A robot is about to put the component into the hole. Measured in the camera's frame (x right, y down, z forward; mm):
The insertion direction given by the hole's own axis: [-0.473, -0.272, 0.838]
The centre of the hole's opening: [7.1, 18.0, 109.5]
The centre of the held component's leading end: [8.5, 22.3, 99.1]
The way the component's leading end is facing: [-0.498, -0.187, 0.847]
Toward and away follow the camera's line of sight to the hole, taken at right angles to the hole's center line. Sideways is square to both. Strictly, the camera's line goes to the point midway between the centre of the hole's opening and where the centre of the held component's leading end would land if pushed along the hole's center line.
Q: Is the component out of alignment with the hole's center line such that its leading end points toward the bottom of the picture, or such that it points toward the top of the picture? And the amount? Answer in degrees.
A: down, 5°
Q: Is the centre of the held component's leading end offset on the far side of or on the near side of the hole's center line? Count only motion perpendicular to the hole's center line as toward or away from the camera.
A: near side
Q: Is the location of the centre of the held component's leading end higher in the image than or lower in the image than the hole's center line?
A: lower
